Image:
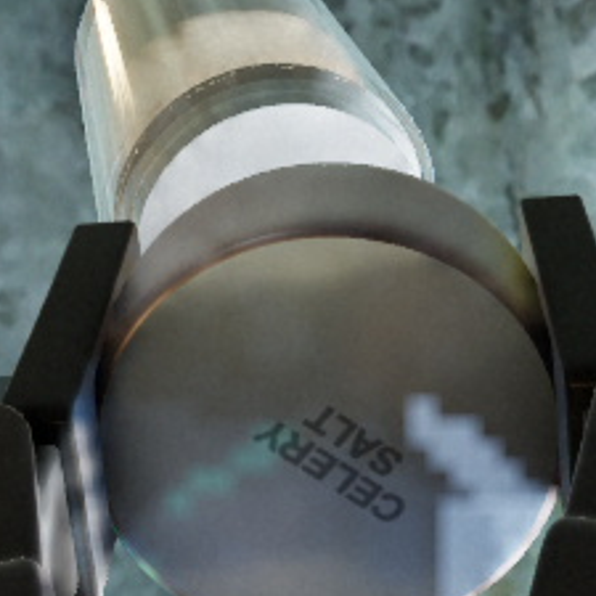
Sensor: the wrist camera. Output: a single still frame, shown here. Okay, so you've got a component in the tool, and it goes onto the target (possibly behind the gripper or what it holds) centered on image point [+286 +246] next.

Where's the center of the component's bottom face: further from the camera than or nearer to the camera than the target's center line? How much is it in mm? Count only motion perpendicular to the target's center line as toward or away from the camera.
Nearer, 2.2 mm
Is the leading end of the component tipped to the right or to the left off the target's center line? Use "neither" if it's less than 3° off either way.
Right
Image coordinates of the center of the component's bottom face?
[329, 365]
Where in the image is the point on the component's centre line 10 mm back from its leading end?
[327, 420]
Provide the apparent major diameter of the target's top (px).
325 px
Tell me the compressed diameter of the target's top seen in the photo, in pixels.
286 px
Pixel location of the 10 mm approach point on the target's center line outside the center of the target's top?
[302, 282]
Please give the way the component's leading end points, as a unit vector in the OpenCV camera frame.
[-0.01, -0.28, 0.96]
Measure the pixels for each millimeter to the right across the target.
8.1
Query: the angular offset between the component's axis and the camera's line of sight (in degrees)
30°
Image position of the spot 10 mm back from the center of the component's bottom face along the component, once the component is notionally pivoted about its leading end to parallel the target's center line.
[351, 418]
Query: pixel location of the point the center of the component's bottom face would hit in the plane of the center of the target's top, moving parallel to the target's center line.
[275, 234]
